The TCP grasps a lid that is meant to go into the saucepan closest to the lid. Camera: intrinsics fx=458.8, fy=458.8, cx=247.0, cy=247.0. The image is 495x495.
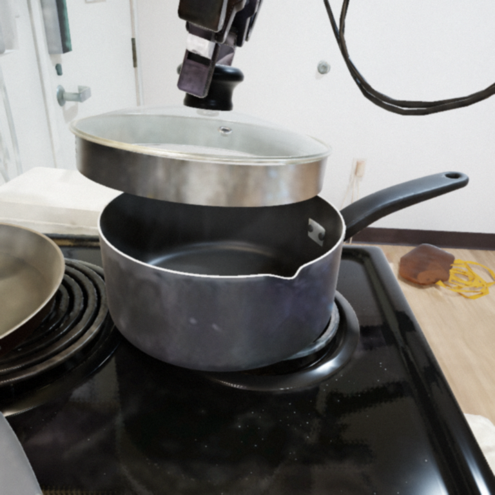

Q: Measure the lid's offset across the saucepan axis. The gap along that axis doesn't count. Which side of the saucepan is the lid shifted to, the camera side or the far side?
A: The far side, 5.4 mm.

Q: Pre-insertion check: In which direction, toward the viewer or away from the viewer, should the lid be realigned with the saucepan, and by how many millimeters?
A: Toward the viewer, 5.4 mm

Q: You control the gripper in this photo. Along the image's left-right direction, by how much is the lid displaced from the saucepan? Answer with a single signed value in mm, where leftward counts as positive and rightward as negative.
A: +16.4 mm

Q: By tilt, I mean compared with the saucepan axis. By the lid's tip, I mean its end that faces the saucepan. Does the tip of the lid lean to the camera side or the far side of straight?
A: It leans to the camera side, by 6°.

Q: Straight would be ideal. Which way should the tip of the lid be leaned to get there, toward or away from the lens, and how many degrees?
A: Away from the lens, 6°

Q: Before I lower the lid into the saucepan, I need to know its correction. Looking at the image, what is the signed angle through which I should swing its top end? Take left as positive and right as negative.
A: 4°

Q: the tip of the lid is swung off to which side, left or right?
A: left

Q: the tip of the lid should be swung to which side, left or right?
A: right
